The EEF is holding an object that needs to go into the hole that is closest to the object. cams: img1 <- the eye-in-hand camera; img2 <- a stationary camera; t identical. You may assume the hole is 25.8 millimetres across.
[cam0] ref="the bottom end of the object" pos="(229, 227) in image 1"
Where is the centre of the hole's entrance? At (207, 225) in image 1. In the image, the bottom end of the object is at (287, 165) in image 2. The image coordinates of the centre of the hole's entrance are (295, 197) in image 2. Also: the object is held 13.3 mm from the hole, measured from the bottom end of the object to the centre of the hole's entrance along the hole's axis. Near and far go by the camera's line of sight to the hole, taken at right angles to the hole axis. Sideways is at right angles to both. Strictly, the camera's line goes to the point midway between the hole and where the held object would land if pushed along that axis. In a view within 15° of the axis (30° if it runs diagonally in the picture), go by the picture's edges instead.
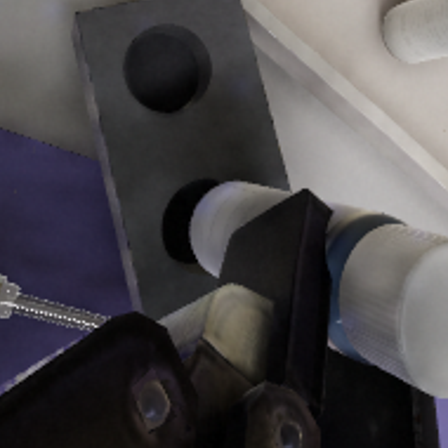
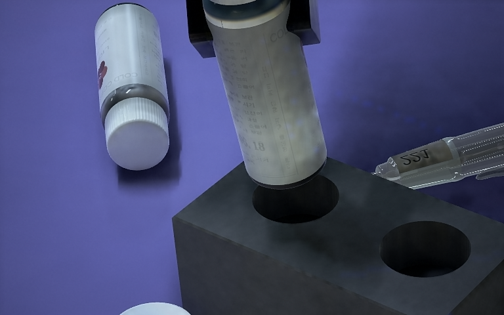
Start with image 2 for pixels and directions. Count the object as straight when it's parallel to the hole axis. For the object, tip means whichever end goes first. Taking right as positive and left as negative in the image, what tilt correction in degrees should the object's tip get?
-7.7°
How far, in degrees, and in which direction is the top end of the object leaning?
7.7° to the left
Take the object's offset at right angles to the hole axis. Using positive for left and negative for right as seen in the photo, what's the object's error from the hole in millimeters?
+2 mm
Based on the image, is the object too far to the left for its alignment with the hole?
Yes
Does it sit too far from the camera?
No.
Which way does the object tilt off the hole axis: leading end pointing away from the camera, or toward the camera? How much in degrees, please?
Away, 3.1°
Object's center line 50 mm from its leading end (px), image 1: (342, 272)
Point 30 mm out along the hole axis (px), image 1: (238, 243)
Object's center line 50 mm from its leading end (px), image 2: (252, 25)
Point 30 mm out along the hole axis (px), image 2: (289, 112)
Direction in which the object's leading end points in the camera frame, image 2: [0.20, 0.77, 0.61]
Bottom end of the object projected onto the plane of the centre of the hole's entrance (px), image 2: (290, 202)
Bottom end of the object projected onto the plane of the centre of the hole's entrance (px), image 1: (216, 220)
